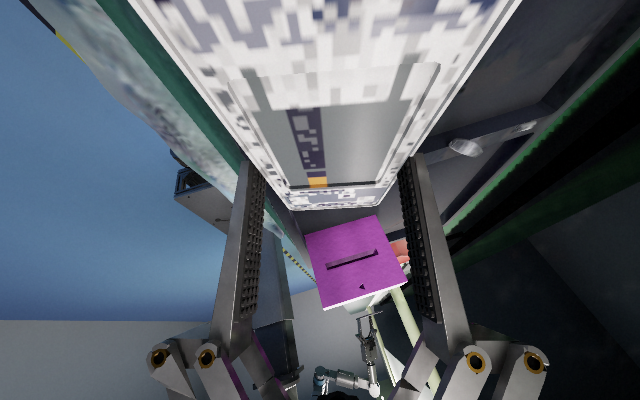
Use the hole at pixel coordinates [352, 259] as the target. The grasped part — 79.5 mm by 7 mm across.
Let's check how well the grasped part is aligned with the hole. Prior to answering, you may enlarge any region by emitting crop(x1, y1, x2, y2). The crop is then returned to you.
crop(150, 0, 510, 360)
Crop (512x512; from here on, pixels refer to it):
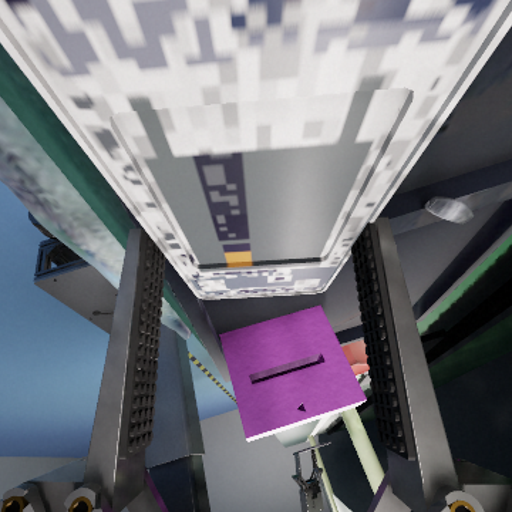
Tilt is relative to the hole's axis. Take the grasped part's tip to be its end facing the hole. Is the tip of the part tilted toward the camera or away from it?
away
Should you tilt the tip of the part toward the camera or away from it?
toward
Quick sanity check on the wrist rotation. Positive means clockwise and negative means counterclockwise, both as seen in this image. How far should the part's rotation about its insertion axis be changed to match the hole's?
-14°
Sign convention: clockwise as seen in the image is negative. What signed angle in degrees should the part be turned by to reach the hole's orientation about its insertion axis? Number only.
14
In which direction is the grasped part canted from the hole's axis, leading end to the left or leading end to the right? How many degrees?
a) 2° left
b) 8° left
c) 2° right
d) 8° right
a
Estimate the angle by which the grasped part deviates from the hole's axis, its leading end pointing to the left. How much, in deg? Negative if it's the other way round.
2
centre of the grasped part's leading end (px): (260,291)
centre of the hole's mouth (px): (287,368)
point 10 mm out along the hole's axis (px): (287,365)
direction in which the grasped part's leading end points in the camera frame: [0.07, 0.31, 0.95]
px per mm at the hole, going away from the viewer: 0.9
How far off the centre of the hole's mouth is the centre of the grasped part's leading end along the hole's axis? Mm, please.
Hard to tell from this far: about 139 to 173 mm. A closer look would help.
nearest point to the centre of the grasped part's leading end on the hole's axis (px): (301,295)
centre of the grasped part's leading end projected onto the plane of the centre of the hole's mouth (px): (263,365)
